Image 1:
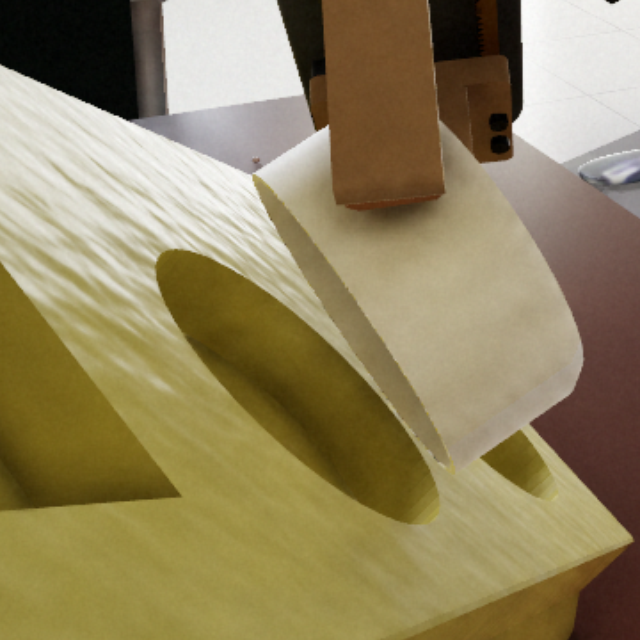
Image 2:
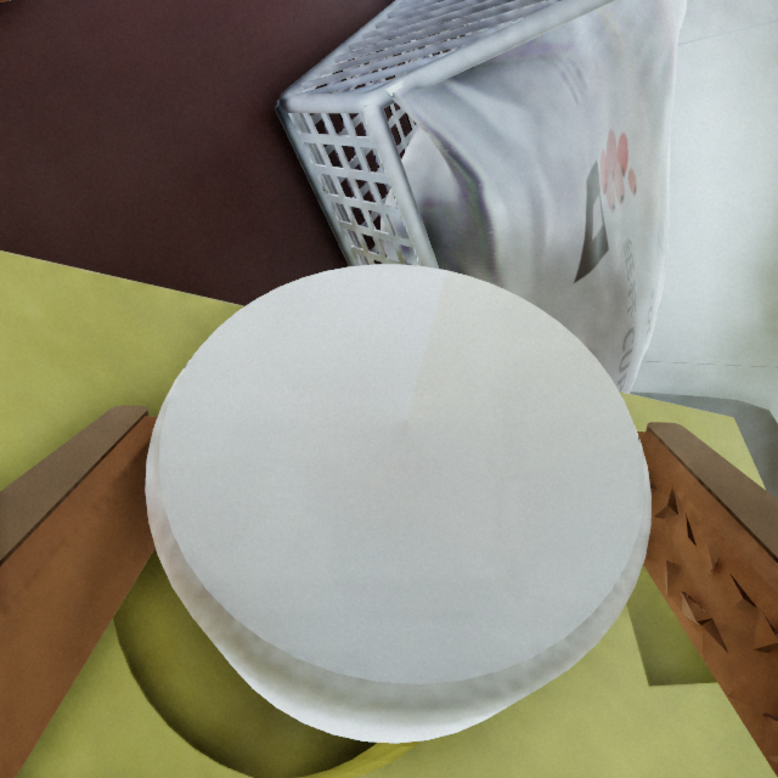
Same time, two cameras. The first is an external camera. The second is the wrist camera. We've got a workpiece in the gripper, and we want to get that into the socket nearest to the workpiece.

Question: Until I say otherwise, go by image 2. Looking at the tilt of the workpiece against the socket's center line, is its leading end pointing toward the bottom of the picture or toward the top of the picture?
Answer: Down
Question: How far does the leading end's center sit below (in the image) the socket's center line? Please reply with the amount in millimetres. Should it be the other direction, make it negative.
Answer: -1.5
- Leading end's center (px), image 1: (351, 326)
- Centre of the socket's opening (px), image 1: (303, 381)
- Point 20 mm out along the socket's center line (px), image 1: (395, 286)
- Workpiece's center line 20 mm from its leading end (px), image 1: (465, 249)
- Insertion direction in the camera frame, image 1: [-0.68, 0.70, 0.19]
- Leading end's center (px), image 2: (390, 516)
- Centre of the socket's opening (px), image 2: (324, 548)
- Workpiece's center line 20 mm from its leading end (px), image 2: (404, 436)
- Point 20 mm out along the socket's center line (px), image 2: (379, 502)
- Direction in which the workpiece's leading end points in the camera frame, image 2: [-0.07, 0.60, 0.79]
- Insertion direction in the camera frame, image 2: [-0.42, 0.50, 0.76]
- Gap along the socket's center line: 12.3 mm
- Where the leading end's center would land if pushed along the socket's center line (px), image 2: (356, 542)
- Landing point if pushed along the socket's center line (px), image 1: (293, 385)
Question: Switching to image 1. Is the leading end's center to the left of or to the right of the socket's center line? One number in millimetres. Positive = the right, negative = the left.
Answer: -0.6
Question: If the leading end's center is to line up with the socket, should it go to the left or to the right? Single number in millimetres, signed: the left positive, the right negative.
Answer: -0.6
